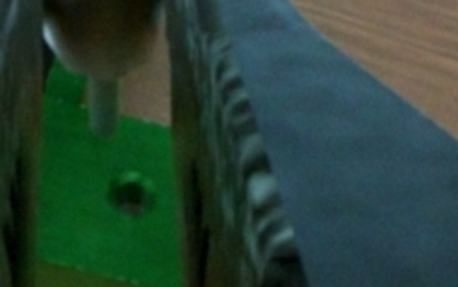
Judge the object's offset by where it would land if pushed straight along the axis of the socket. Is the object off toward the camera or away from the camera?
away from the camera
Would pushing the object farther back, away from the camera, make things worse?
Yes
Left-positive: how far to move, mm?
-5 mm
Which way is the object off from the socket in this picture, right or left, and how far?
Left, 5 mm
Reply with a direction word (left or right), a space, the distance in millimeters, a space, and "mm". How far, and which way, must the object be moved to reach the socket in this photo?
right 5 mm
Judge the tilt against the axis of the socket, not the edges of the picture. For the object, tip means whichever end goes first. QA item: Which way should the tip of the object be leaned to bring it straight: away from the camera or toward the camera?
The tip should be leaned 1.7° toward the camera.
